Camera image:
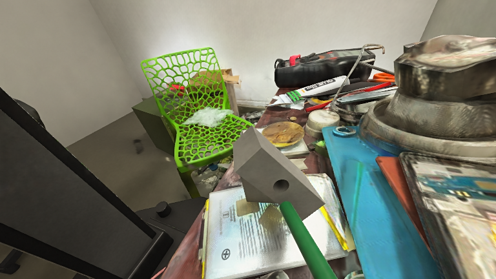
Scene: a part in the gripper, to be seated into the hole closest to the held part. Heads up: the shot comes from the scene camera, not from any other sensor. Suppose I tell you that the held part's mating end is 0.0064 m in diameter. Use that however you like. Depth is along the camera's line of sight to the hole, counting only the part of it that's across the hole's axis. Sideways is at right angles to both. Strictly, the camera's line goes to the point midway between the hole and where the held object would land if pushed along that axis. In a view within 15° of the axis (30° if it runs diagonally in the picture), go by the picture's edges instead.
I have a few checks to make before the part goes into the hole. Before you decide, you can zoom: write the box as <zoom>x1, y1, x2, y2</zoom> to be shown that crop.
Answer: <zoom>240, 130, 360, 250</zoom>
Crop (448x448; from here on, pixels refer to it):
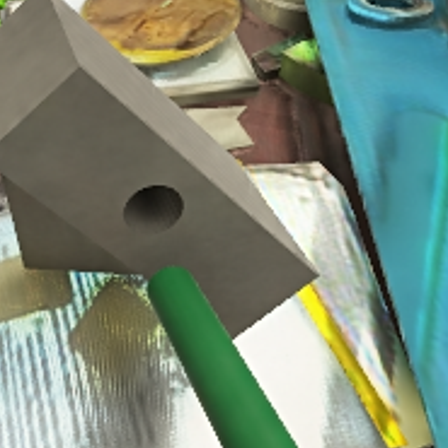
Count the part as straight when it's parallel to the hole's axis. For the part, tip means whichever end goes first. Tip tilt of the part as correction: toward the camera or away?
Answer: As correction, the tip should be tilted 2.1° toward the camera.
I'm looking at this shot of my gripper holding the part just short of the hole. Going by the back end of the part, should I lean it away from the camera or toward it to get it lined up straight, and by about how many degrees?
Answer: Away from the camera, 2.1°
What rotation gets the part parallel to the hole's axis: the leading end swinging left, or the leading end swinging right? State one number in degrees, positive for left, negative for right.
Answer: -5.4
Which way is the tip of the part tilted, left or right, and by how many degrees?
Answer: Left, 5.4 degrees
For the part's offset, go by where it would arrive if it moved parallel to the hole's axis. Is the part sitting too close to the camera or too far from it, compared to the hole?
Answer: Too far
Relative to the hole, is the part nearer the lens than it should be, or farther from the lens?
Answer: Farther
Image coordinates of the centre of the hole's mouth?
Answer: (153, 210)
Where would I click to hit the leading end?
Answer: (167, 283)
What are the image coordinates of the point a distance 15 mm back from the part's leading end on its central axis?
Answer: (224, 383)
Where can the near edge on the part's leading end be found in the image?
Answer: (160, 266)
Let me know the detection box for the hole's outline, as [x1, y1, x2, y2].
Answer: [123, 185, 183, 234]
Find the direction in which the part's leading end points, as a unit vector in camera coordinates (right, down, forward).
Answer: [-0.18, -0.33, 0.93]
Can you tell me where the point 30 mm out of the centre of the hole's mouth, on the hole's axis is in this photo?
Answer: (258, 441)
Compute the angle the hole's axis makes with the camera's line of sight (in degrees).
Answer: 43.3°
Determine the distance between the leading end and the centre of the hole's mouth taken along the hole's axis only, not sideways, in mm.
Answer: 4.9 mm
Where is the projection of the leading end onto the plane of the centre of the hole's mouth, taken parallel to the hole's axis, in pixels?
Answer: (156, 255)
